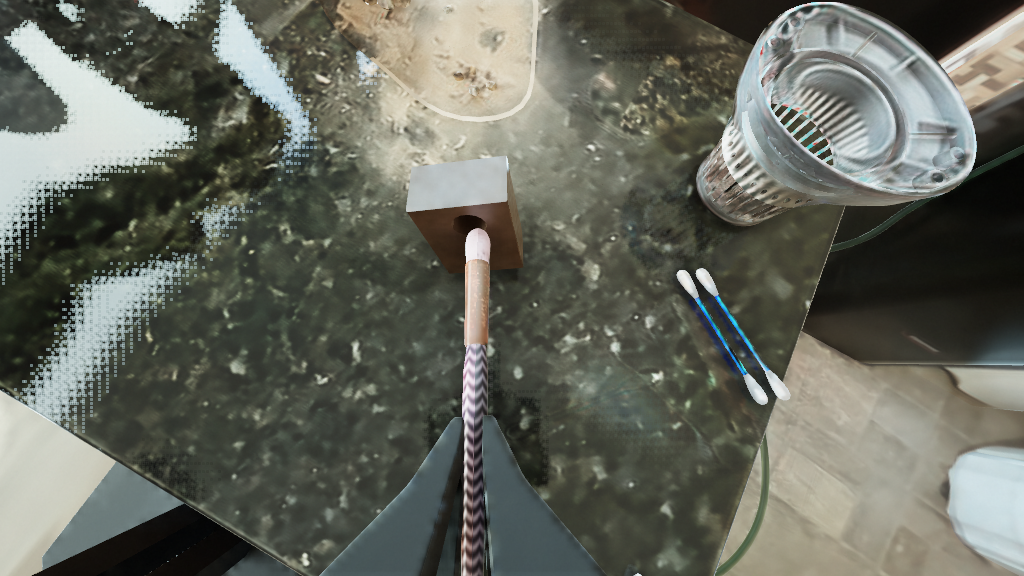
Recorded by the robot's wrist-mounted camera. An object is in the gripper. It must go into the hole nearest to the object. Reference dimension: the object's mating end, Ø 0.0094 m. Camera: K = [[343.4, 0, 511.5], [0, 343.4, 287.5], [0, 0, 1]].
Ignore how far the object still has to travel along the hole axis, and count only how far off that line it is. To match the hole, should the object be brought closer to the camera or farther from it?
Closer

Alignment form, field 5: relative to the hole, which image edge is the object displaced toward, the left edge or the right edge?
Right edge

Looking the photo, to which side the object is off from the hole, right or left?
Right

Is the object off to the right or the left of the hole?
It's off to the right.
